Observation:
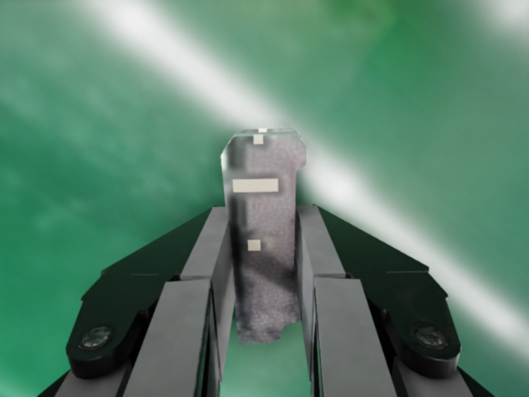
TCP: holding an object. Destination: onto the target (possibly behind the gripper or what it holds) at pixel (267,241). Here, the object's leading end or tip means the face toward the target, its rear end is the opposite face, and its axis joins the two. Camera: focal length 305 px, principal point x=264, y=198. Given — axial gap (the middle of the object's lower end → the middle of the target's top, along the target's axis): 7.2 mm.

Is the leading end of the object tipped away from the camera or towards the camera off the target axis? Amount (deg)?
10° towards
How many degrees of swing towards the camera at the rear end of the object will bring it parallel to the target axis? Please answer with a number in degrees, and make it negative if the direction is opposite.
10
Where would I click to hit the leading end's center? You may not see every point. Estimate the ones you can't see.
x=266, y=250
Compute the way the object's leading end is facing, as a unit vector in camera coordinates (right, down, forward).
[0.01, -0.42, 0.91]
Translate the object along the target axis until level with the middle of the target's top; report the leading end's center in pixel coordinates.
x=266, y=240
